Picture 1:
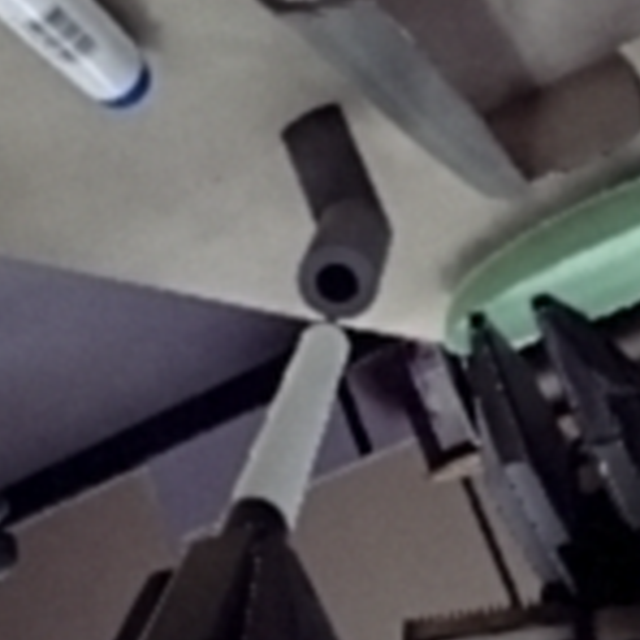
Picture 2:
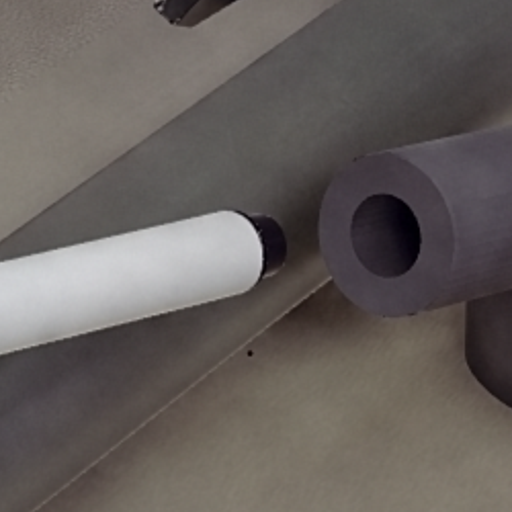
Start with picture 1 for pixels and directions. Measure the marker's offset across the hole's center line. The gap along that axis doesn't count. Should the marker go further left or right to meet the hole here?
left

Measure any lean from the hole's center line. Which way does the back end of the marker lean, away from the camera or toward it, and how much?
Toward the camera, 6 degrees.

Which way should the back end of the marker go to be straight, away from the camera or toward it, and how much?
Away from the camera, 6 degrees.

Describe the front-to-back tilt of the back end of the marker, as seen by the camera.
Leaning toward the camera
